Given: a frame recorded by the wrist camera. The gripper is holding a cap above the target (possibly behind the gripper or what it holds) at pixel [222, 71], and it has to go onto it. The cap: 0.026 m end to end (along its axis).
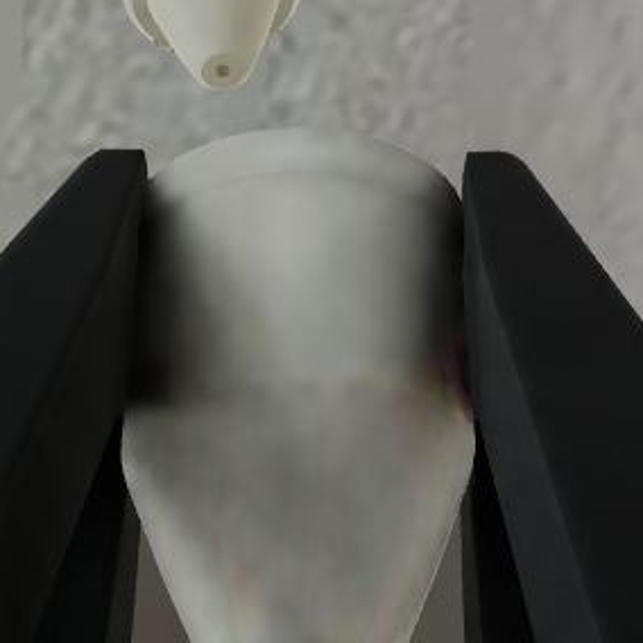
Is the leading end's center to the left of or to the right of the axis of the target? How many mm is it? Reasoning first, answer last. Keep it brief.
Leading end at (296, 222), target at (222, 71)
Gap along the axis ≈ 15.3 mm
Pushed straight on, it lands at (280, 67)
Its miss has a component of 58.8 px to the right
Scale that way ≈ 15.56 px/mm
Offset = 58.8 / 15.56 = 3.8 mm
So: 3.8 mm right
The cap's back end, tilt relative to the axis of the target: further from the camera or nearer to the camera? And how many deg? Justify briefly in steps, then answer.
If it were straight, the cap would be seen about 40° from end-on
It's seen about 58° from end-on
Its back end leans 58 - 40 = 18° further from the camera, so its leading end points nearer to the camera
So: 18° further
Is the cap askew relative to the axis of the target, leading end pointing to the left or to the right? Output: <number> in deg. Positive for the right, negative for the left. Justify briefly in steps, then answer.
Leading end at (296, 222)
20 mm back along its center line: (300, 566)
If it were straight, that would be at (323, 491)
The difference has a component of 27.3 px to the left
At about 20.26 px/mm, that's 27.3 / 20.26 = 1.3 mm
Its back end leans asin(1.3 / 20) = 4° that way, so its leading end points to the right
So: +4
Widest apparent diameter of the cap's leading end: 337 px
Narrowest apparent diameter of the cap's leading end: 183 px
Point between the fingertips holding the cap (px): (305, 231)
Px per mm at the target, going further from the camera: 12.8
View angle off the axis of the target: 35°
